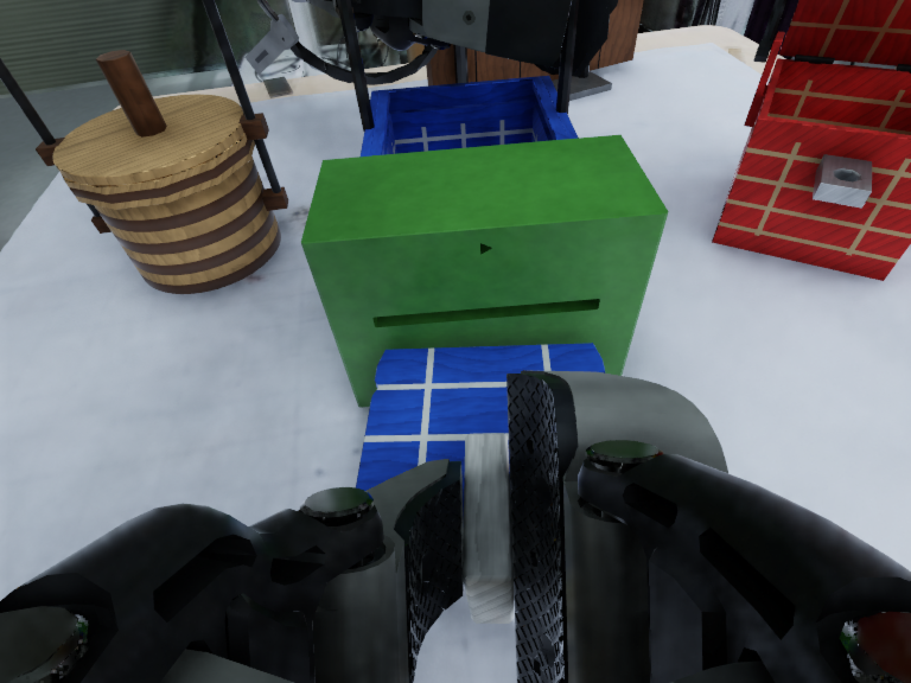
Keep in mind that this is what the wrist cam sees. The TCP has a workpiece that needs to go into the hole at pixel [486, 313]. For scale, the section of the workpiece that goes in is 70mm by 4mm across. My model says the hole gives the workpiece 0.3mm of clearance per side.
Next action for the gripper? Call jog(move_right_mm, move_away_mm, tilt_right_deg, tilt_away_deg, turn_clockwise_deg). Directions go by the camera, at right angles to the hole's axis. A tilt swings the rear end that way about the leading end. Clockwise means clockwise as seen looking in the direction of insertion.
jog(1.1, -11.4, 5, 0, 1)

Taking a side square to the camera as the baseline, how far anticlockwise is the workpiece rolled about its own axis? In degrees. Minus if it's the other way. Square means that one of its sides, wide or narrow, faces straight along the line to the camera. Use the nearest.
+1
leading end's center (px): [487, 349]
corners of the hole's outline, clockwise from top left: [372, 317], [600, 298], [598, 309], [375, 327]
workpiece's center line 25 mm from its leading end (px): [488, 414]
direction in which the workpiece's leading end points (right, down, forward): [0.03, -0.73, 0.68]
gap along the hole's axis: 5.0 mm
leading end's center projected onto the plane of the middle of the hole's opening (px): [486, 338]
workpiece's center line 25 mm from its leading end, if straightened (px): [495, 413]
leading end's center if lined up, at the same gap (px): [487, 324]
